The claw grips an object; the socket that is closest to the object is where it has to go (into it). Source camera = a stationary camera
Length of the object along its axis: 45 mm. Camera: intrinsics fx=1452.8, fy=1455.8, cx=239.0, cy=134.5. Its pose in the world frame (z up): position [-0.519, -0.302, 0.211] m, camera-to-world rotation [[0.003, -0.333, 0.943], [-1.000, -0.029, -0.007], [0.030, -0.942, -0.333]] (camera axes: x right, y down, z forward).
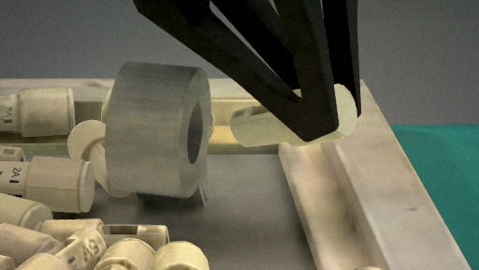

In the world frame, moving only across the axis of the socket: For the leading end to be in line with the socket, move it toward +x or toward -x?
-x
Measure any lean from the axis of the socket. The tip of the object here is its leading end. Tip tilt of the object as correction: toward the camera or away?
As correction, the tip should be tilted 24.7° toward the camera.
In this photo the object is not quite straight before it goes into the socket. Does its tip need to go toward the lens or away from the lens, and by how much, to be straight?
Toward the lens, 24.7°
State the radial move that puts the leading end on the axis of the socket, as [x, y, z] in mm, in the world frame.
[-11.7, 2.6, 0.9]
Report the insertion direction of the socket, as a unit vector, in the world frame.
[0.22, 0.98, 0.00]
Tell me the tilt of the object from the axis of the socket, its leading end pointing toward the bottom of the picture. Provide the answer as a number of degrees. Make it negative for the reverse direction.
+13.1
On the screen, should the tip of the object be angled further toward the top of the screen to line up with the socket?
Yes
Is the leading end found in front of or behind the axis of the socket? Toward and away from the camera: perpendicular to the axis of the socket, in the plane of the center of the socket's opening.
Behind
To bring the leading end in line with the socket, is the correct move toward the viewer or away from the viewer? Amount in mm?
12 mm toward
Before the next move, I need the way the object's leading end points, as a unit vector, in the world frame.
[0.49, 0.80, -0.35]
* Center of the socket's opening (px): (195, 133)
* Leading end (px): (240, 128)
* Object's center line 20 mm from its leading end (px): (285, 120)
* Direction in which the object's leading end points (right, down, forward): [-0.80, 0.14, 0.58]
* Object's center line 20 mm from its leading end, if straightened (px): (294, 134)
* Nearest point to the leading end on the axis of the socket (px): (233, 137)
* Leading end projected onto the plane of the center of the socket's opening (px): (203, 125)
